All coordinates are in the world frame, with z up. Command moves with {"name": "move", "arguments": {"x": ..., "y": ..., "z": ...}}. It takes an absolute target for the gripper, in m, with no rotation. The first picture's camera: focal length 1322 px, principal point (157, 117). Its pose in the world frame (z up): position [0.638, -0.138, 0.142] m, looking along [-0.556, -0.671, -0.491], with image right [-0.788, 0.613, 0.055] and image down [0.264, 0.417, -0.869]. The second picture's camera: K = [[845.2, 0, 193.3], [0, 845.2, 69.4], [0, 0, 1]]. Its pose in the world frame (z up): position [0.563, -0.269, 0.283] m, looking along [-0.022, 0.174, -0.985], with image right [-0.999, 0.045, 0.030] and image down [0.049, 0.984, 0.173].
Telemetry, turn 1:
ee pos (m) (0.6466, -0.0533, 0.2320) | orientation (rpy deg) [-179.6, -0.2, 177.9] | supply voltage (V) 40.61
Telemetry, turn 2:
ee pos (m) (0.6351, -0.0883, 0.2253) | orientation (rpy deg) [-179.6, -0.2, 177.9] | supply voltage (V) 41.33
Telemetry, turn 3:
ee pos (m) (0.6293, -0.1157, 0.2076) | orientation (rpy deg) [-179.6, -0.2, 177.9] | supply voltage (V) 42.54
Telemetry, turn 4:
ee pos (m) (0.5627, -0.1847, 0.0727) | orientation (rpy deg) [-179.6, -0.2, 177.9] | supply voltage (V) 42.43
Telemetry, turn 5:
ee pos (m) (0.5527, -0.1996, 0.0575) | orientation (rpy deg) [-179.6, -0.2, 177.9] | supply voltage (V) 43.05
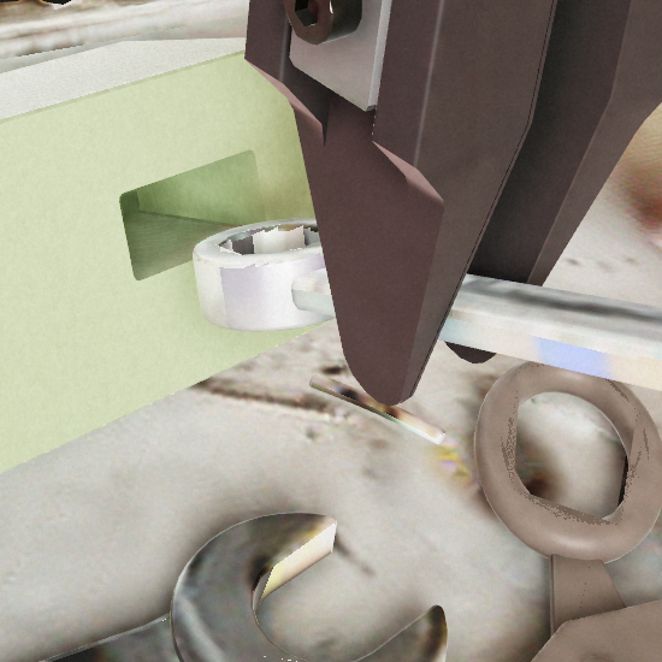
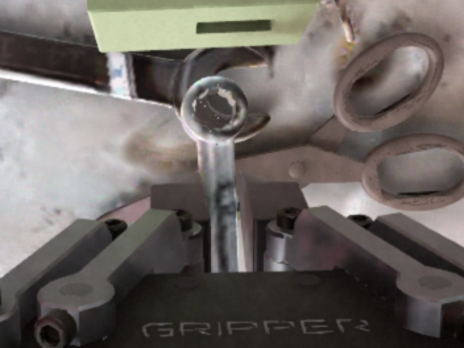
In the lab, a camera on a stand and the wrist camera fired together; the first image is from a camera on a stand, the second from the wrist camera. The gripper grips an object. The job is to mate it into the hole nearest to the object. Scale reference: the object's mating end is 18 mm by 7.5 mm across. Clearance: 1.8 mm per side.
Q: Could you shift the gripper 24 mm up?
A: {"name": "move", "arguments": {"x": 0.5527, "y": -0.1996, "z": 0.0815}}
